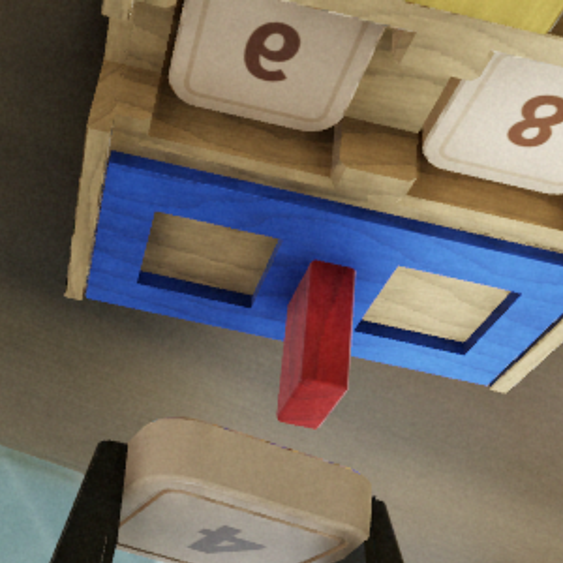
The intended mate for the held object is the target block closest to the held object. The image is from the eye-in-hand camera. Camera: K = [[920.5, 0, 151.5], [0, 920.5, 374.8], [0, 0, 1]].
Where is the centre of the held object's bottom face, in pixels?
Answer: [225, 481]

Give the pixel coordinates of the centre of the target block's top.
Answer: [271, 53]

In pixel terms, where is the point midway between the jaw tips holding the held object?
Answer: [218, 537]

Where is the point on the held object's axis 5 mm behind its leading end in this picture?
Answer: [220, 520]

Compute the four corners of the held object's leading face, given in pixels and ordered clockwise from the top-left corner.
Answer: [82, 483], [162, 404], [391, 479], [272, 539]

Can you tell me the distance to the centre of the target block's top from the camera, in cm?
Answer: 14.3 cm

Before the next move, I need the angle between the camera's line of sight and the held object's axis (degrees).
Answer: 68

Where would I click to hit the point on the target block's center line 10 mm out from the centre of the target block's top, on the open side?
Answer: [265, 102]

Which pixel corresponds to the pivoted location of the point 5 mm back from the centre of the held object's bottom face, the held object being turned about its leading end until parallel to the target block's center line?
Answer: [220, 520]

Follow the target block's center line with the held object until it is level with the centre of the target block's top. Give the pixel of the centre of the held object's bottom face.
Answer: [274, 99]

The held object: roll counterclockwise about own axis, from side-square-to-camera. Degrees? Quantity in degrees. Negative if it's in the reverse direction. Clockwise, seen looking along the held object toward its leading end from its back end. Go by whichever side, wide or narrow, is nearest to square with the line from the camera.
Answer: -23

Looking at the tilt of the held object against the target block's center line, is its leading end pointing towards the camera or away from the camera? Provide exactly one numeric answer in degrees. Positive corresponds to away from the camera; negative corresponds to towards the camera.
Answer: -1

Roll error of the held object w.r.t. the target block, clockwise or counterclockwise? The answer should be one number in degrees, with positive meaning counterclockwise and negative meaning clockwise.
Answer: -13

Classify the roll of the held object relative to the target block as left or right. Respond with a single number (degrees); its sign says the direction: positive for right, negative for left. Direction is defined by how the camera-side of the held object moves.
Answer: 13

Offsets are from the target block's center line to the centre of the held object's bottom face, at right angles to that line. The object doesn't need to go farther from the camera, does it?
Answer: No, it doesn't.

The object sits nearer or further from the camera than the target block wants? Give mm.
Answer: Further, 9 mm.
